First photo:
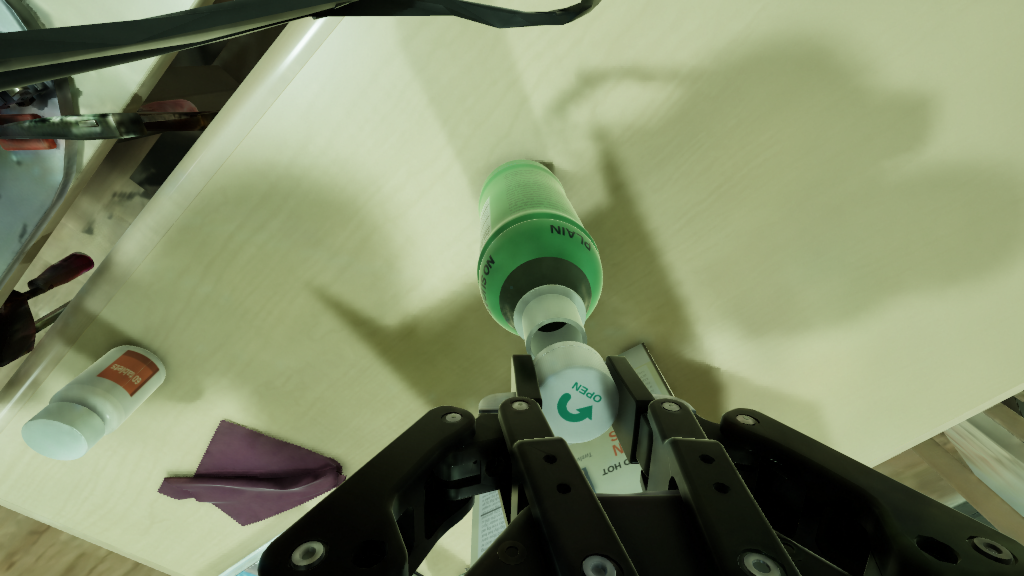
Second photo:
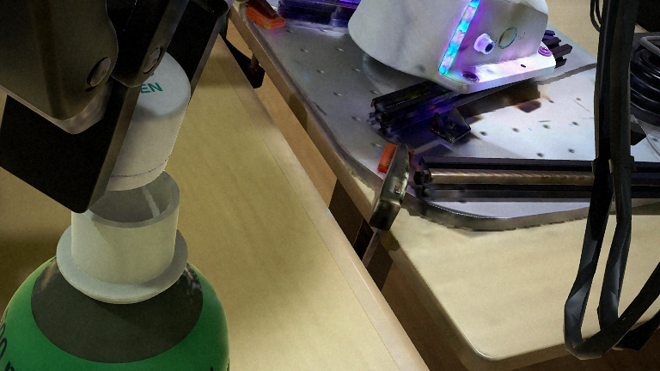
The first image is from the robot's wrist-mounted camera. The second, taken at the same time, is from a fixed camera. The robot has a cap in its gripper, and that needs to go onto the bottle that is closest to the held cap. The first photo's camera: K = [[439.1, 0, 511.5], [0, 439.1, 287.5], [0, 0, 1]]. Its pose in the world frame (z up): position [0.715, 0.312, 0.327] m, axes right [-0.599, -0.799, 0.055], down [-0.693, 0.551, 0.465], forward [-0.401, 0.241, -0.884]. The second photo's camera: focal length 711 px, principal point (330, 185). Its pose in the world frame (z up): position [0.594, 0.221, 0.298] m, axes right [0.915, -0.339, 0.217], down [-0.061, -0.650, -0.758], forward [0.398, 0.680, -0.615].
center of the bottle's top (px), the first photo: (556, 343)
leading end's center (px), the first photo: (567, 378)
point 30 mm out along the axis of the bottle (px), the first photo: (569, 394)
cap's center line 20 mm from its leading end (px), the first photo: (576, 405)
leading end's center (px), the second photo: (100, 140)
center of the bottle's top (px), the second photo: (127, 191)
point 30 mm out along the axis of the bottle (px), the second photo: (133, 86)
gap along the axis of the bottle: 14.3 mm
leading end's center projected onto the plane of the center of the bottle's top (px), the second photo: (99, 188)
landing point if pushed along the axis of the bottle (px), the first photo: (561, 355)
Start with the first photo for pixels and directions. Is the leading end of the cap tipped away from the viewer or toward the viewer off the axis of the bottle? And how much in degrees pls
away, 12°
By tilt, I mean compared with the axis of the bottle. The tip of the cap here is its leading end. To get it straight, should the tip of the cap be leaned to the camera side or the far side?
Lean it 12° to the camera side.
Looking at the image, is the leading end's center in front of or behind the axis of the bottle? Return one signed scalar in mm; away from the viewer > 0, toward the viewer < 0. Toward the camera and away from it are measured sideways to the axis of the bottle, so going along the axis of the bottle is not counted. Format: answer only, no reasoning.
6.3
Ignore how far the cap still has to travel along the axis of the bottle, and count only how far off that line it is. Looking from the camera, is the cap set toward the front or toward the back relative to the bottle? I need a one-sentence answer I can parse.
It is set toward the back.
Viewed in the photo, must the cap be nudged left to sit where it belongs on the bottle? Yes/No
Yes
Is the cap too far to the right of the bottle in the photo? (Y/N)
Y
